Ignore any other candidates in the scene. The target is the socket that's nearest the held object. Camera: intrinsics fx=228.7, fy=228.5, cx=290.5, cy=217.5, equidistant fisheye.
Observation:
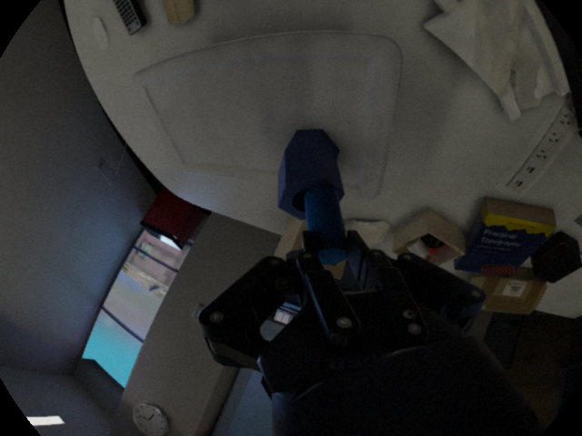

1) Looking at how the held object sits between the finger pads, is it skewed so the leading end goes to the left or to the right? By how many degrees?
Left, 1°
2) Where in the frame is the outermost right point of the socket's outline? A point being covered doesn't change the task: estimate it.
[329, 199]
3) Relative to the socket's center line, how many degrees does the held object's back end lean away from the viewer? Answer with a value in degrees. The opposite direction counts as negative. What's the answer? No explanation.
1
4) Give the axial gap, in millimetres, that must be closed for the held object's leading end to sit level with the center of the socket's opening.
2 mm
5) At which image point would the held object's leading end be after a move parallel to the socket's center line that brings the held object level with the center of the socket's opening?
[320, 194]
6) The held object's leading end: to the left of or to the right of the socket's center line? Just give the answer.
Right
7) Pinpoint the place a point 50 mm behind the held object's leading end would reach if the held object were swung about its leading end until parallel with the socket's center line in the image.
[327, 246]
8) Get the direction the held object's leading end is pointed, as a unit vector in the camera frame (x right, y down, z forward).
[-0.04, -0.82, 0.56]
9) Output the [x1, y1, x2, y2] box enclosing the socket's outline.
[291, 188, 329, 212]
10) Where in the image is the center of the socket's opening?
[310, 201]
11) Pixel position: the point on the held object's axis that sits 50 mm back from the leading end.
[328, 246]
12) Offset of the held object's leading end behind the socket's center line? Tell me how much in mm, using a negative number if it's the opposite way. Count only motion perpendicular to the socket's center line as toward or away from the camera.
-8
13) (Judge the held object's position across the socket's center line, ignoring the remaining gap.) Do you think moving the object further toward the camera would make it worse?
Yes
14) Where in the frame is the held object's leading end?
[320, 196]
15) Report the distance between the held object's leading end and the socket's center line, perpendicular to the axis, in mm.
13 mm
